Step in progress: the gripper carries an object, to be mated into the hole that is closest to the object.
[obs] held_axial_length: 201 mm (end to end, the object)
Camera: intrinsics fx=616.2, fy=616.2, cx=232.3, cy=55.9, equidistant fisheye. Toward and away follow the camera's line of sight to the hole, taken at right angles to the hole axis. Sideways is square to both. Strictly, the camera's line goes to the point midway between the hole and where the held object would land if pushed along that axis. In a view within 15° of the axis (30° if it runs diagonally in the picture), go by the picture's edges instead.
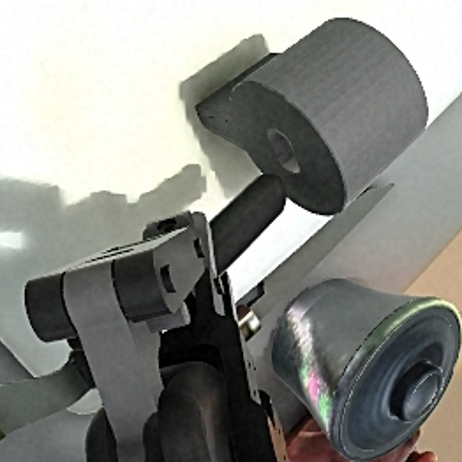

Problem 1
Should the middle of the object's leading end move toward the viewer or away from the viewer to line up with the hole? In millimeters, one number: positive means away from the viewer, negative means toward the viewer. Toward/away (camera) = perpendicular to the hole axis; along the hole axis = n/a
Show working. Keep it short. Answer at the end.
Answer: Leading end at (278, 185), hole at (284, 152)
Gap along the axis ≈ 6.3 mm
Pushed straight in, it lands at (289, 176)
Its miss has a component of 10.7 px away from the viewer
Scale that way ≈ 1.1 px/mm
Offset = 10.7 / 1.1 = 9.7 mm
=> -9.7
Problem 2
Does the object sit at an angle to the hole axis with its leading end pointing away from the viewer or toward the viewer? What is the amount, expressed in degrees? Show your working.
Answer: If it were straight, the object would be seen about 68° from end-on
It's seen about 52° from end-on
Its tail end leans 68 - 52 = 16° toward the viewer, so its leading end points away from the viewer
=> 16 deg away
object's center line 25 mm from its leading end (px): (238, 225)
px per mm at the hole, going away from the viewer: 1.1
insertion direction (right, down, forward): [0.74, -0.50, 0.44]
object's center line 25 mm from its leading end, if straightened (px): (228, 226)
